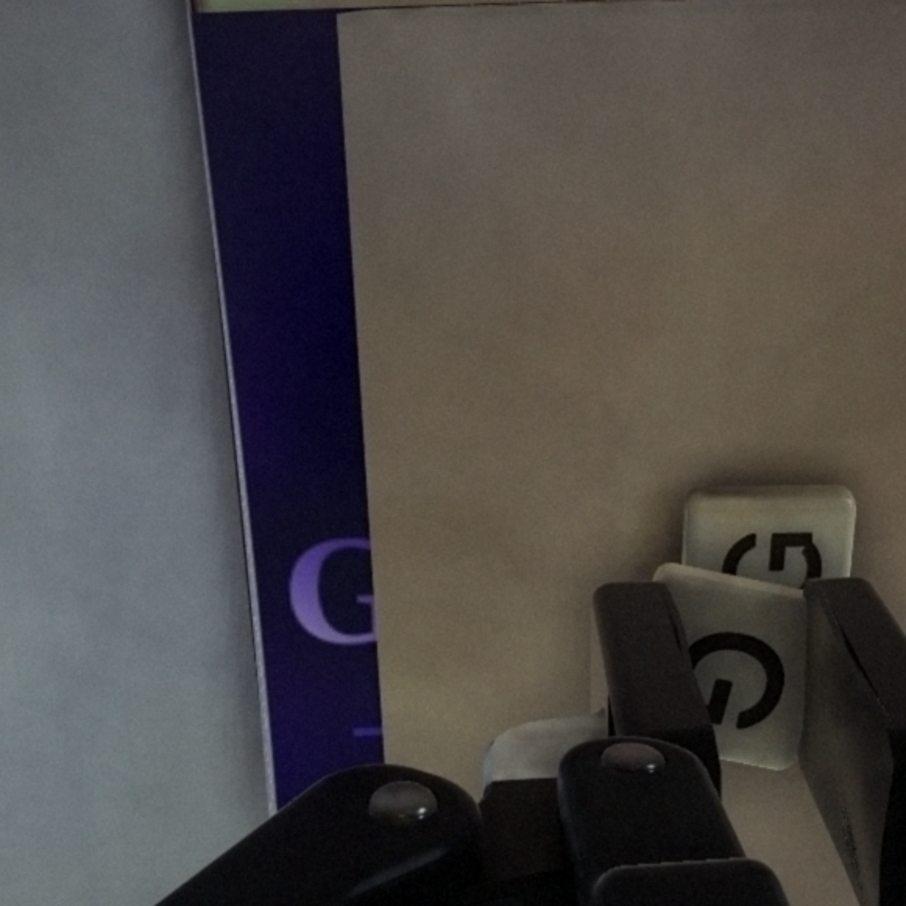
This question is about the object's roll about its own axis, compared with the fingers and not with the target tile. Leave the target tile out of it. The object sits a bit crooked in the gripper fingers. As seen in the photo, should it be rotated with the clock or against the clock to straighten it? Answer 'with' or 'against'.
against

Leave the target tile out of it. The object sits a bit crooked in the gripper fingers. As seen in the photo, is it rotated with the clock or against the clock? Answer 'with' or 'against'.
with

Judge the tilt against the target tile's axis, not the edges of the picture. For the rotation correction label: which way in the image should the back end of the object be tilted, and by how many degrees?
Left, 4°

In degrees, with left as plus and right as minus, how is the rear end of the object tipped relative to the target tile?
-4°

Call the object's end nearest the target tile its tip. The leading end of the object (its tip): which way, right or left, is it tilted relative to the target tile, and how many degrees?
Left, 4°

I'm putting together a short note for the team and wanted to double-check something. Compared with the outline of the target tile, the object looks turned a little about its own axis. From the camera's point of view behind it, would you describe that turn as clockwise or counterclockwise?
Clockwise

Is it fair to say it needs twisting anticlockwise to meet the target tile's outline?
Yes

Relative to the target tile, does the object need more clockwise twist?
No.

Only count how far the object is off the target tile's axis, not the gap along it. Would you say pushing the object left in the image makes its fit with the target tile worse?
Yes

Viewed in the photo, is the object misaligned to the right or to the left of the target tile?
Left

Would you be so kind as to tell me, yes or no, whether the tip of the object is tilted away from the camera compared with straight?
Yes

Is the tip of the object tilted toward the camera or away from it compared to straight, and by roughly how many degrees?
Away from the camera, 9°
